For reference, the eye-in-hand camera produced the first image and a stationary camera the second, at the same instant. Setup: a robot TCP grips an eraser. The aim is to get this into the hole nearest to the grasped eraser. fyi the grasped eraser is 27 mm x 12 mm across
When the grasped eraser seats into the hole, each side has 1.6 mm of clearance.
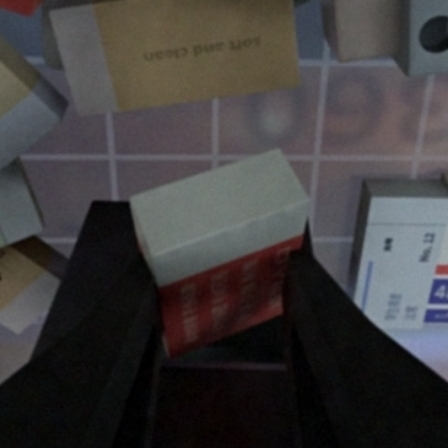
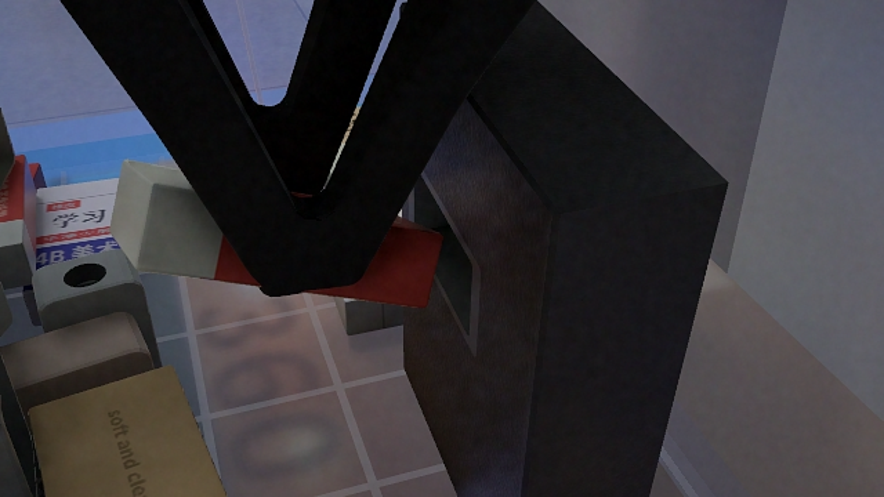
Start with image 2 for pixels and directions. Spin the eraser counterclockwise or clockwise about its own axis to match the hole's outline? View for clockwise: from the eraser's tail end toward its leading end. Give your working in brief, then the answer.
Across its leading end, its midline runs from (393, 289) to (408, 219)
Matched to the hole, that would run from (387, 282) to (414, 225)
So it's rolled about 24° counterclockwise
=> clockwise

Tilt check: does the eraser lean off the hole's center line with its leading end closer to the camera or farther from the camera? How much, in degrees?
15° farther

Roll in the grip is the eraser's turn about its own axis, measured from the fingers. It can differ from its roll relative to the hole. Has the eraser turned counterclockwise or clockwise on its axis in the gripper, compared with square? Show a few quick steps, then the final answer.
Across its leading end, its midline runs from (393, 289) to (408, 219)
Square in the fingers, that would run from (388, 283) to (414, 224)
So it's rolled about 22° counterclockwise
=> counterclockwise
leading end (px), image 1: (219, 310)
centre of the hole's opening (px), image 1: (220, 334)
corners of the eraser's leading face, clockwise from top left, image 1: (150, 309), (265, 265), (288, 312), (169, 361)
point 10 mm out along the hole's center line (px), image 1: (221, 299)
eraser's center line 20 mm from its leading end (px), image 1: (219, 267)
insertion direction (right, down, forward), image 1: [-0.03, 0.89, 0.45]
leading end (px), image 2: (400, 254)
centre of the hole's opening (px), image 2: (440, 246)
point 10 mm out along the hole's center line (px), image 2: (382, 257)
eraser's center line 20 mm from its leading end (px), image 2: (287, 235)
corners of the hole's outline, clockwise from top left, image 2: (413, 162), (472, 264), (469, 338), (414, 231)
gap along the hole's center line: 7.0 mm
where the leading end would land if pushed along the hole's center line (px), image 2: (440, 246)
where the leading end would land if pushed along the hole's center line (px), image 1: (219, 334)

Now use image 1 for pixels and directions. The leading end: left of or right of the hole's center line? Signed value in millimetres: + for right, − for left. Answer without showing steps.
-0.2

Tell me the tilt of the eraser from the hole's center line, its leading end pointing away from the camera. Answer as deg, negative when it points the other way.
23

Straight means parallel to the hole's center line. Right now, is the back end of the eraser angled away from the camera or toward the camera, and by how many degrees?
Toward the camera, 23 degrees
